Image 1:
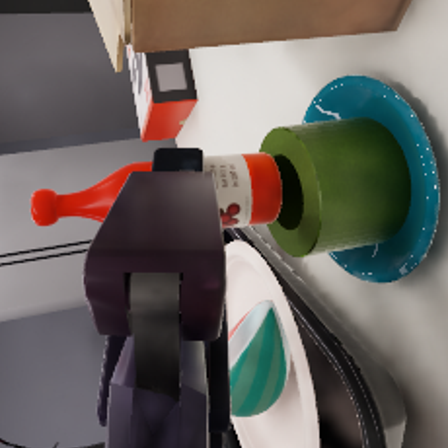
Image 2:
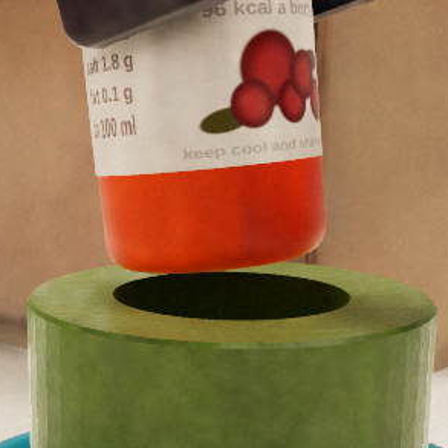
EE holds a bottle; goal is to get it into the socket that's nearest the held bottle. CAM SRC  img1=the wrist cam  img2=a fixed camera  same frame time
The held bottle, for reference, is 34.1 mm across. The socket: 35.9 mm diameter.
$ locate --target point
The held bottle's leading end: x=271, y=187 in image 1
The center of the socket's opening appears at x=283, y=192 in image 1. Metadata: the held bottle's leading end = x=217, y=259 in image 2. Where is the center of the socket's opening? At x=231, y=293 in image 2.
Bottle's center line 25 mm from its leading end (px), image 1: x=219, y=191
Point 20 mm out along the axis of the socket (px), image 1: x=242, y=198
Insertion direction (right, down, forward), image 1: [0.98, -0.14, 0.17]
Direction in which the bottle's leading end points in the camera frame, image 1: [0.99, -0.09, 0.07]
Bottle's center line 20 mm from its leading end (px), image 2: x=205, y=127
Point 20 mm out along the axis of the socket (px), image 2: x=234, y=160
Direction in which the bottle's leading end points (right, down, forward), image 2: [0.09, 0.98, 0.18]
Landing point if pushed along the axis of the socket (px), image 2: x=216, y=289
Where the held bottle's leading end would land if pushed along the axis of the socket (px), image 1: x=280, y=185
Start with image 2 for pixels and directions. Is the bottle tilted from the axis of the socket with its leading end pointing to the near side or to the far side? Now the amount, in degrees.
Near side, 2.1 deg
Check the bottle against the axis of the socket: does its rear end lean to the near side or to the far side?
Far side
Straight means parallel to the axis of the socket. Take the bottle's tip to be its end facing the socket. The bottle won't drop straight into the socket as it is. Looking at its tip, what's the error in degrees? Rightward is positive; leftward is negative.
+6.0°
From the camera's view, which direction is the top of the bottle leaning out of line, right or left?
Left
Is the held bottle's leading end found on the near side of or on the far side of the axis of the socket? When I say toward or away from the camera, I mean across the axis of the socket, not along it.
Far side
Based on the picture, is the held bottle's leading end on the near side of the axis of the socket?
No
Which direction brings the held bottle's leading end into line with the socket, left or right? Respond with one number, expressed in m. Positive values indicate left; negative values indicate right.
-0.0023
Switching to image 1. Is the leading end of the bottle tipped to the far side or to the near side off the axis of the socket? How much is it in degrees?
Near side, 5.3 deg
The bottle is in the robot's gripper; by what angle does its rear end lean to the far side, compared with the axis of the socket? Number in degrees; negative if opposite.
5.3
